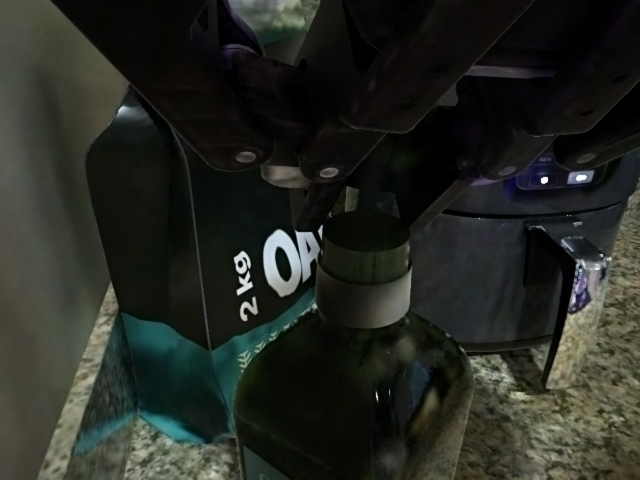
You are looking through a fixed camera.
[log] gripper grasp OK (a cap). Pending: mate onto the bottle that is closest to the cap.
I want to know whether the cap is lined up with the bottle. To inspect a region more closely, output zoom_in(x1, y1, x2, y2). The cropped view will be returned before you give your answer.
zoom_in(300, 110, 480, 290)
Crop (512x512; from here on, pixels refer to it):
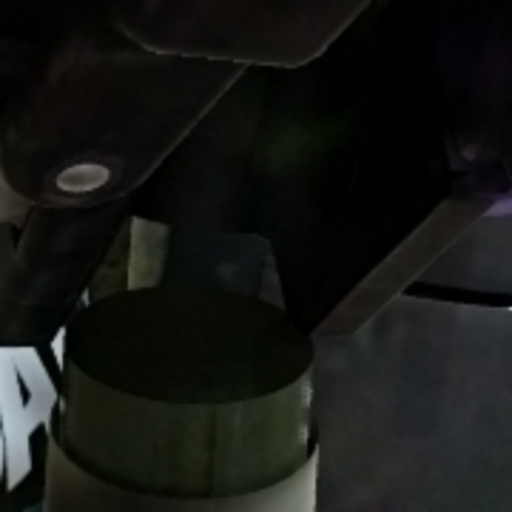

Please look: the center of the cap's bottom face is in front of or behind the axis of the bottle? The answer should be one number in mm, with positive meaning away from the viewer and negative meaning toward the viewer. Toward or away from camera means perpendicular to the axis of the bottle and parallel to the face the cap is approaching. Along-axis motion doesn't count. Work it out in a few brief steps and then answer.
Lower end at [200, 171], bottle at [188, 340]
Gap along the axis ≈ 19.6 mm
Pushed straight on, it lands at [190, 341]
Its miss has a component of 1.1 px toward the viewer
Scale that way ≈ 4.37 px/mm
Offset = 1.1 / 4.37 = 0.3 mm
Final answer: -0.3

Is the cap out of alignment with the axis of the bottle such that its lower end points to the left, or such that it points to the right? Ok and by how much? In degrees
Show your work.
Lower end at [200, 171]
10 mm back along its center line: [214, 76]
If it were straight, that would be at [206, 76]
The difference has a component of 8.6 px to the right
At about 10.25 px/mm, that's 8.6 / 10.25 = 0.8 mm
Its top leans asin(0.8 / 10) = 5° that way, so its lower end points to the left
Final answer: Left, 5 degrees

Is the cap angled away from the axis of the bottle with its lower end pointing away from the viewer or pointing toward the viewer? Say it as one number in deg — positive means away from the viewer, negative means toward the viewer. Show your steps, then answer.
If it were straight, the cap would be seen about 69° from end-on
It's seen about 70° from end-on
Its top leans 70 - 69 = 1° away from the viewer, so its lower end points toward the viewer
Final answer: -1

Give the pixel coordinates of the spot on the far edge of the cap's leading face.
[202, 124]

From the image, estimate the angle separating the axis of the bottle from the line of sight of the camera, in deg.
62 degrees
